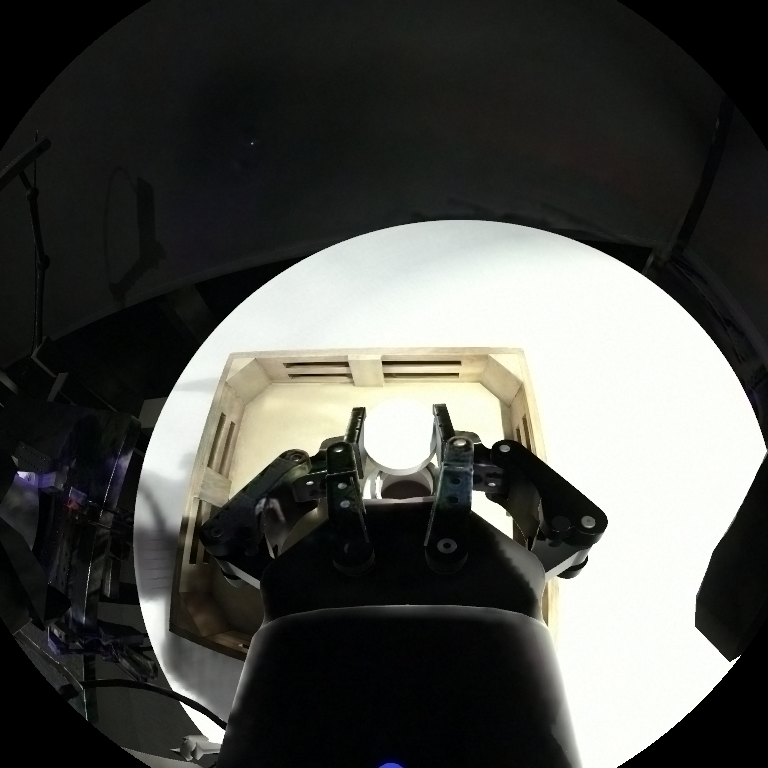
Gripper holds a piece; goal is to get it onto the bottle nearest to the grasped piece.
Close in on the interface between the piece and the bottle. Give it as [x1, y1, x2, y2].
[340, 350, 520, 530]
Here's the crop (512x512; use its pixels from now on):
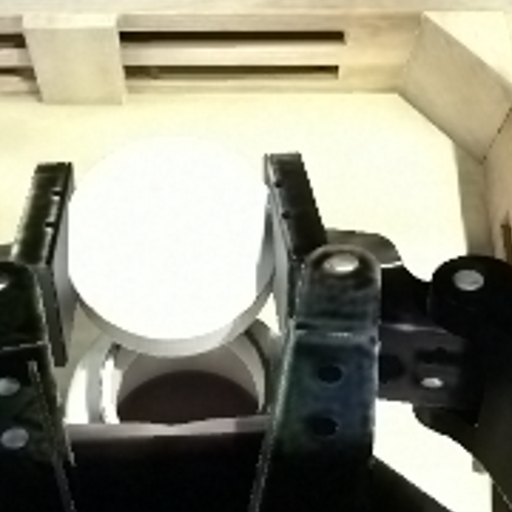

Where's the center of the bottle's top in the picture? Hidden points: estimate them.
(186, 384)

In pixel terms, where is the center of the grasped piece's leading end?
(172, 254)

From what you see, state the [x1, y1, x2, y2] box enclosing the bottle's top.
[100, 303, 273, 469]

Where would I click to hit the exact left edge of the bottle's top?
(99, 390)

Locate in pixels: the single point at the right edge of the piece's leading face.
(277, 244)

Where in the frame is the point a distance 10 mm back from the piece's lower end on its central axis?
(170, 234)

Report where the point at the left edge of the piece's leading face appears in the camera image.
(67, 263)

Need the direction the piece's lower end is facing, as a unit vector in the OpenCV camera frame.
[0.08, 0.52, 0.85]

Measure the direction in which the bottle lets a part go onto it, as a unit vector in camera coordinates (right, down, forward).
[0.08, 0.54, 0.84]

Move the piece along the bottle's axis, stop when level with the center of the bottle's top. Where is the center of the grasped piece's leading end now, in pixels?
(175, 289)

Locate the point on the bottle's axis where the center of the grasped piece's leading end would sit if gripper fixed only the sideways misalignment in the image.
(185, 359)

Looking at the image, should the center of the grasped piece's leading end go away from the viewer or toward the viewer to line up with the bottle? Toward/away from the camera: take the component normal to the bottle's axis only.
toward

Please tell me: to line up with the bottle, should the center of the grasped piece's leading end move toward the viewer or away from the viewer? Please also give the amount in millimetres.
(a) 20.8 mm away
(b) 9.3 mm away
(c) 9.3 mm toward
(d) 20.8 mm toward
d
